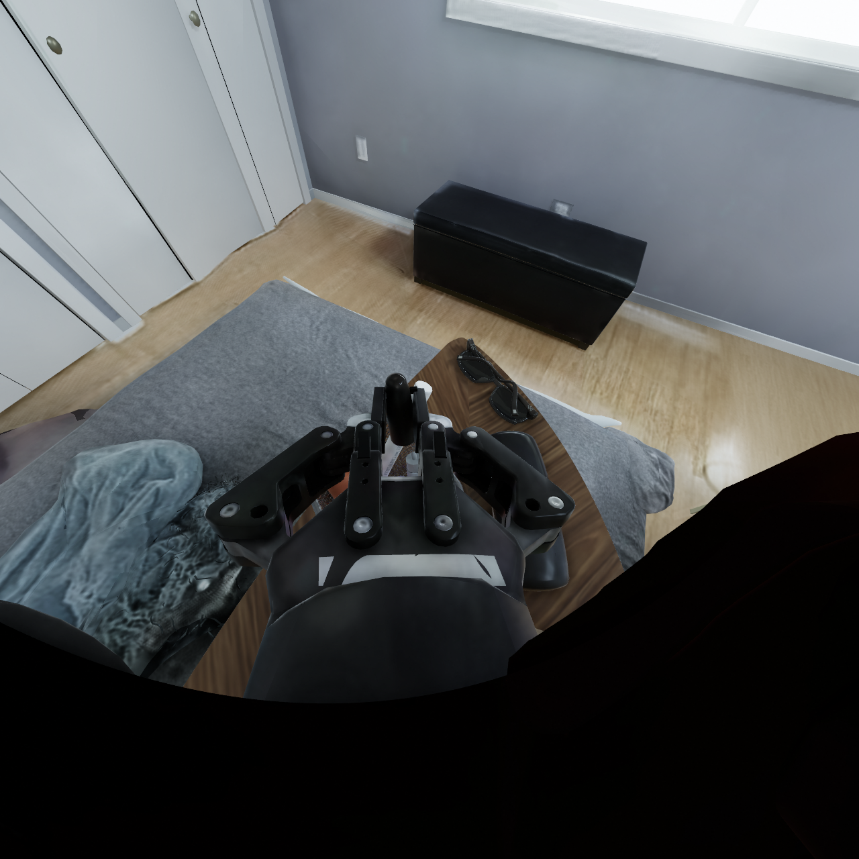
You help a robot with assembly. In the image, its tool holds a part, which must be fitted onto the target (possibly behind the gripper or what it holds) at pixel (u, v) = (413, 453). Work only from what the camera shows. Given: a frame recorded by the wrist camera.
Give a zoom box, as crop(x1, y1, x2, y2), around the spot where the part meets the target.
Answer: crop(360, 370, 460, 470)
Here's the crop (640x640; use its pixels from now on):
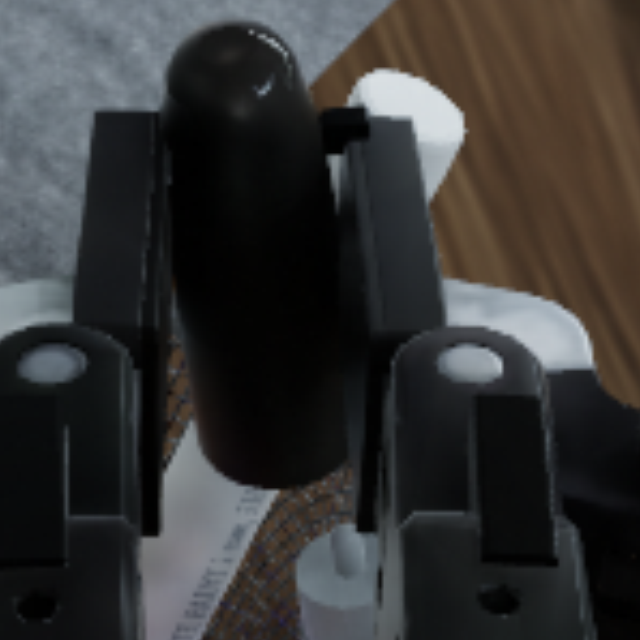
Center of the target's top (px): [345, 532]
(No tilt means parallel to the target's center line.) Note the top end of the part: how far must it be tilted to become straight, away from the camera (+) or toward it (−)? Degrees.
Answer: -11°
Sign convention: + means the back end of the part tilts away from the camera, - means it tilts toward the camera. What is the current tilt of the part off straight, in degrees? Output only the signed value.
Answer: +11
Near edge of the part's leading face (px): [286, 491]
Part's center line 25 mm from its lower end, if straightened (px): [265, 302]
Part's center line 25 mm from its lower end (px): [259, 264]
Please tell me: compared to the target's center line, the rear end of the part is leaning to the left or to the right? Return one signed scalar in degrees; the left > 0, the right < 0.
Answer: 1
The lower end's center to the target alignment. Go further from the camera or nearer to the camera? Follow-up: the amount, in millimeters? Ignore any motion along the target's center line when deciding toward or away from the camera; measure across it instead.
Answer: 1.8 mm further
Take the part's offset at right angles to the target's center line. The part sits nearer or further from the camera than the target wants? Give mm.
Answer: Nearer, 1.8 mm.
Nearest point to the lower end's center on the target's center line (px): [335, 404]
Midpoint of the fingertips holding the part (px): [255, 206]
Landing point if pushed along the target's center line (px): [297, 551]
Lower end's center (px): [280, 424]
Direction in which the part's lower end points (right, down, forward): [0.02, 0.66, 0.75]
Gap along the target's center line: 32.9 mm
